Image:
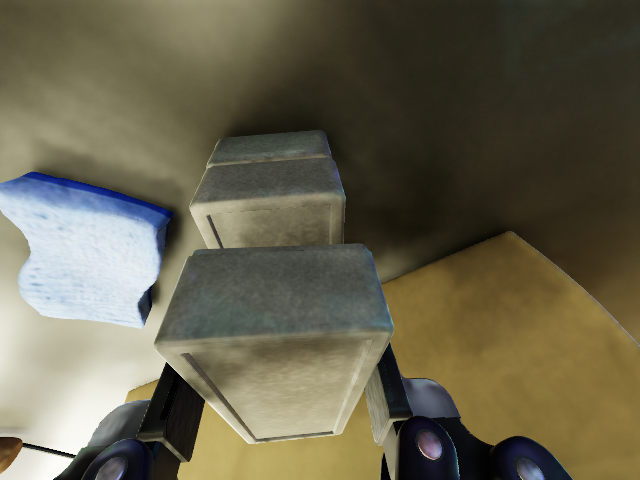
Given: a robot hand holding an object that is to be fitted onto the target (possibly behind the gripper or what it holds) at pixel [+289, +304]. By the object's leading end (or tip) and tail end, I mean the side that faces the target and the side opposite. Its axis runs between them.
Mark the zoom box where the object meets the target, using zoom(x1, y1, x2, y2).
zoom(120, 120, 470, 470)
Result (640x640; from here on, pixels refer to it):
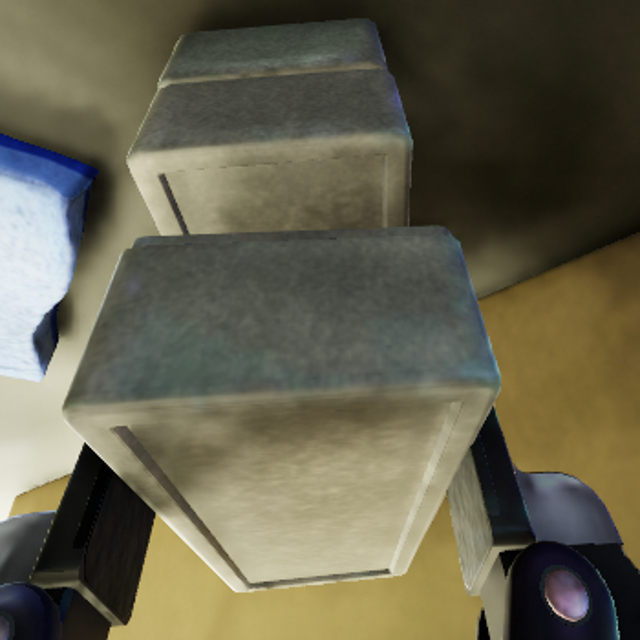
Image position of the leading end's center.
(312, 401)
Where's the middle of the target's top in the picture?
(309, 337)
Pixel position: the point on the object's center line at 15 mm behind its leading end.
(312, 465)
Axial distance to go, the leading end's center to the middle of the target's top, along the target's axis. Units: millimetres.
16.2 mm
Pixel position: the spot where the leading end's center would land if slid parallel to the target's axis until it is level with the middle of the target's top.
(311, 345)
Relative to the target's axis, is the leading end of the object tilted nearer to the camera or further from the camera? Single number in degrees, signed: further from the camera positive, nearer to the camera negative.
-1
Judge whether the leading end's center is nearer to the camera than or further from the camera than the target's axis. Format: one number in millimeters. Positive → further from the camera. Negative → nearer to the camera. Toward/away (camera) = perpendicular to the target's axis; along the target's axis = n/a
3.8
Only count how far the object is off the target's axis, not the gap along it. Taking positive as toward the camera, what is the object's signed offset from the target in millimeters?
-3.8 mm
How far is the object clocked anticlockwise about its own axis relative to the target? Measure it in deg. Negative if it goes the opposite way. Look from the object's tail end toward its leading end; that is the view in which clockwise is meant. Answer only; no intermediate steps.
-4
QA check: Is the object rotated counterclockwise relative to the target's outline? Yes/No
No
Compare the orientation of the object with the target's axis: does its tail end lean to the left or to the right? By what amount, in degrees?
0°
